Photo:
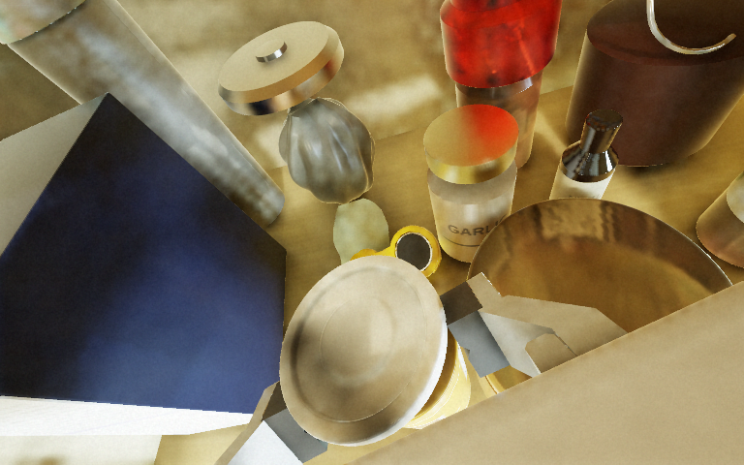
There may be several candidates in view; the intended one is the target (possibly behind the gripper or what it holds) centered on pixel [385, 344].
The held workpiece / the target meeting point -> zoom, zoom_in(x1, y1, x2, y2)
zoom_in(160, 145, 480, 465)
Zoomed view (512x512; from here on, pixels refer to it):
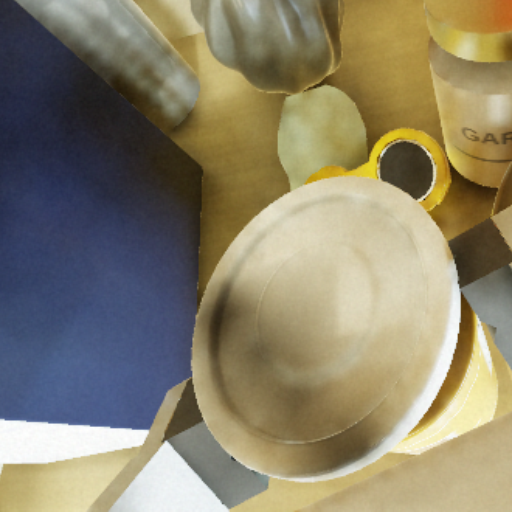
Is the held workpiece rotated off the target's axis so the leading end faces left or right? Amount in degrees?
11° right
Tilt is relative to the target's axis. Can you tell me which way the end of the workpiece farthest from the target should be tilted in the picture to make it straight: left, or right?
Right
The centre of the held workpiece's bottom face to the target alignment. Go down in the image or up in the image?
up
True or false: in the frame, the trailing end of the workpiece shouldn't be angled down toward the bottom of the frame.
False
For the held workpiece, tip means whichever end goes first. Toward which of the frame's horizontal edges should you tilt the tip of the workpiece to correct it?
Toward the top edge
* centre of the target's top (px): [361, 318]
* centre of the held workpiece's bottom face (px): [321, 309]
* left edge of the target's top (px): [259, 326]
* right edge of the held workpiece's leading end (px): [460, 286]
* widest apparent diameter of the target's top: 234 px
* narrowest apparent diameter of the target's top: 214 px
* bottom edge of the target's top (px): [364, 450]
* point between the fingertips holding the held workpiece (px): [355, 322]
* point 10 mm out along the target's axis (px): [348, 306]
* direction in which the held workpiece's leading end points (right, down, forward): [0.47, 0.58, 0.67]
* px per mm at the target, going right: 4.5
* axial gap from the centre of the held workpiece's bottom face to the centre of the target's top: 25.4 mm
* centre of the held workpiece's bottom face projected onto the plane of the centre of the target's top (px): [360, 339]
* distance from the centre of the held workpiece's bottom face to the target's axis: 4.3 mm
